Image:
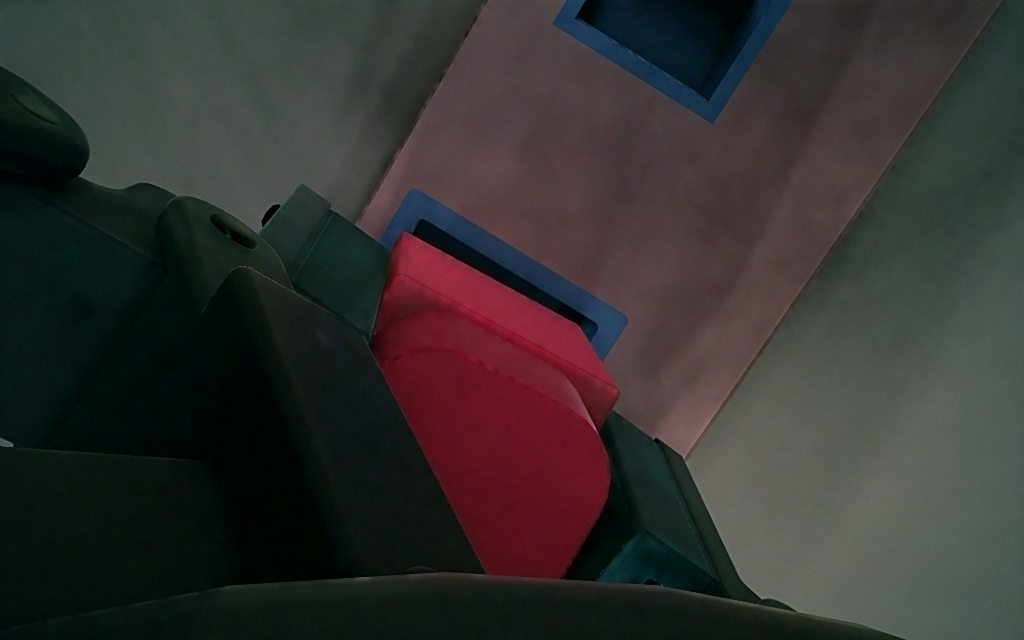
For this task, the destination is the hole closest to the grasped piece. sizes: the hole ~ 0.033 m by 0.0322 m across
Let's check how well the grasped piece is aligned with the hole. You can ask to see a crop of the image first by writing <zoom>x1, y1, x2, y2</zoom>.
<zoom>80, 40, 680, 640</zoom>
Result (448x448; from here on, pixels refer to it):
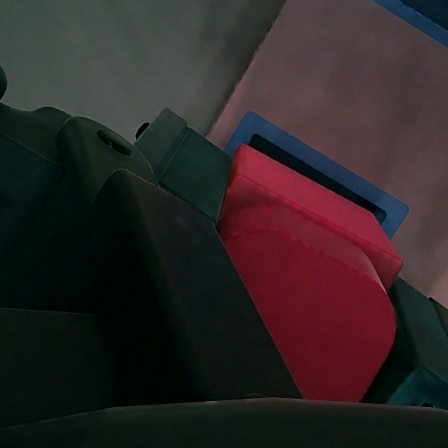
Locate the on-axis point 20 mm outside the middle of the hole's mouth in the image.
(270, 269)
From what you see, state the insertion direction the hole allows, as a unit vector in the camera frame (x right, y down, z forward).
[0.06, -0.26, 0.96]
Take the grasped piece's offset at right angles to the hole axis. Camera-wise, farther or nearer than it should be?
Farther
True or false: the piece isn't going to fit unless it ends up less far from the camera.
True
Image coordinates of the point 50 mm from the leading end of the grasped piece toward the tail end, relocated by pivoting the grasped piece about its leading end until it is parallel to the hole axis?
(234, 344)
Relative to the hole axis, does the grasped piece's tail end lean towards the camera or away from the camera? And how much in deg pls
Towards, 5.8°
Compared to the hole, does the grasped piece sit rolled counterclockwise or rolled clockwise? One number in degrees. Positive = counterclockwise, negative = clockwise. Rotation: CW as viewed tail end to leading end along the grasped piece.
1.8
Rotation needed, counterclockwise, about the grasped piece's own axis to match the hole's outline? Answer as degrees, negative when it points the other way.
-1.8
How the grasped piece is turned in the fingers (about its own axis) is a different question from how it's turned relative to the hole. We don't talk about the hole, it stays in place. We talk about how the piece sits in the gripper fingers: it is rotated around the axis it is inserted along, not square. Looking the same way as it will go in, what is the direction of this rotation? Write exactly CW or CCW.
CCW
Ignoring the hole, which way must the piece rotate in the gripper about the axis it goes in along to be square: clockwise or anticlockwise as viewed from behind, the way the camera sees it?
clockwise
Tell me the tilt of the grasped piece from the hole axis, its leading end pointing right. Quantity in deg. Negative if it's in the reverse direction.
-5.9
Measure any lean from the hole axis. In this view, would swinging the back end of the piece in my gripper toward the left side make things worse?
No
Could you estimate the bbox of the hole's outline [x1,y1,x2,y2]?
[175, 131, 388, 339]
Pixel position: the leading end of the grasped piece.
(270, 246)
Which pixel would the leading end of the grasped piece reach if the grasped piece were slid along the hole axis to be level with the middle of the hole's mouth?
(273, 239)
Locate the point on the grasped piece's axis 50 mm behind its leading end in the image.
(277, 325)
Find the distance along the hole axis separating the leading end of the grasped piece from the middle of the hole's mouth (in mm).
5 mm
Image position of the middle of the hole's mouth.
(280, 238)
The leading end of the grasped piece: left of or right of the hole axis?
Left
